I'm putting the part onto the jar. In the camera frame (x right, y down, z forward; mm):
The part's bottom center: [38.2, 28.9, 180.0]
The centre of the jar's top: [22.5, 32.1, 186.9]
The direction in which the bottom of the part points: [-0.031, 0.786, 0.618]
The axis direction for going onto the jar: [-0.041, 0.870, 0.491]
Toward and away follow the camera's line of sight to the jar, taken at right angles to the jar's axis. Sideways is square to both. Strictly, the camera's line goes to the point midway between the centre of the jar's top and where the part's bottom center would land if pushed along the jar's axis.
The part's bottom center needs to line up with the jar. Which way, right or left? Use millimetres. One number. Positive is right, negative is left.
-16
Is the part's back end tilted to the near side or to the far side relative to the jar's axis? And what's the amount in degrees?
9° to the near side
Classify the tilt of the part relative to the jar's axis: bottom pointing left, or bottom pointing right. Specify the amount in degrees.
2° left
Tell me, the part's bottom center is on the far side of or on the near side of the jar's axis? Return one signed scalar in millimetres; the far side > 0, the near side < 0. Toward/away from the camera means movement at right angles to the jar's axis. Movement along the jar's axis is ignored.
-1
